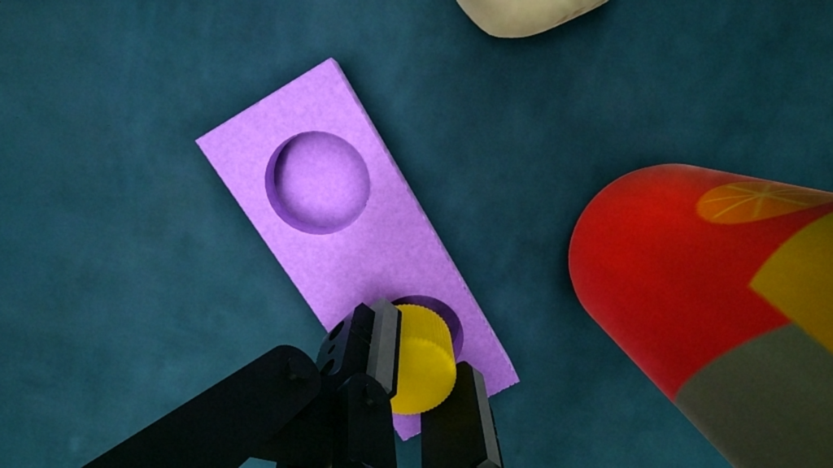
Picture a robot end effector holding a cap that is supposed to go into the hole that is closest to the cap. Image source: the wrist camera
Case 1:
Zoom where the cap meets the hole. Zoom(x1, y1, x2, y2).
zoom(280, 240, 500, 460)
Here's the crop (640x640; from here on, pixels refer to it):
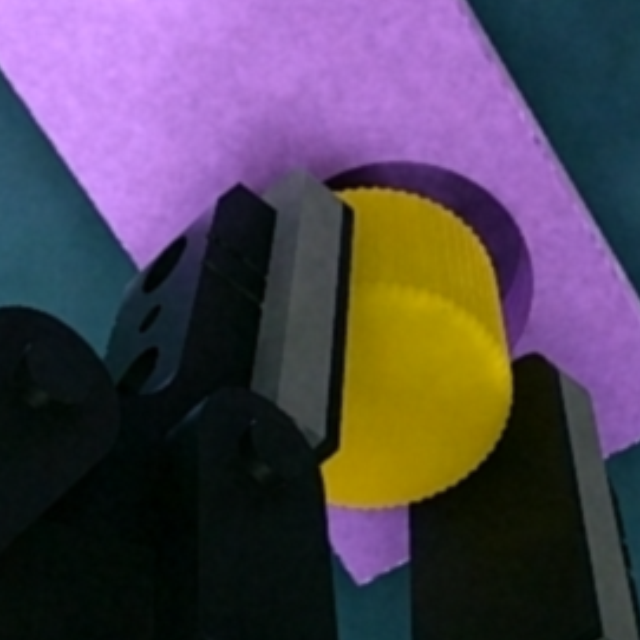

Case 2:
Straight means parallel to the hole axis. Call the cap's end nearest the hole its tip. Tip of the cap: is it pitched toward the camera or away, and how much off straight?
Toward, 9°

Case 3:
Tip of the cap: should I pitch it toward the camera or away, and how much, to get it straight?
Away, 9°

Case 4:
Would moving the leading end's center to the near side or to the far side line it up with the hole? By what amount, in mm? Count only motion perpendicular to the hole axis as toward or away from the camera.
far side, 1 mm

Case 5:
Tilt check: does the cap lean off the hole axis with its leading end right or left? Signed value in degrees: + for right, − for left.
1

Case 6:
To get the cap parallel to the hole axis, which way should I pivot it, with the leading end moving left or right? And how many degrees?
left, 1 degree
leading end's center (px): (367, 295)
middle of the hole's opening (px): (396, 289)
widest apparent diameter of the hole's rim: 276 px
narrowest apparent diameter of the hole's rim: 249 px
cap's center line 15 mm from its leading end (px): (371, 383)
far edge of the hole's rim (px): (405, 411)
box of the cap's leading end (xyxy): [239, 185, 496, 397]
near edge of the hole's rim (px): (387, 161)
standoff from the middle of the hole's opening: 3 mm
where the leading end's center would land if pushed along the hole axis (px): (367, 282)
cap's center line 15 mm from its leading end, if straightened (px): (371, 364)
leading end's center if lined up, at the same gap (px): (397, 302)
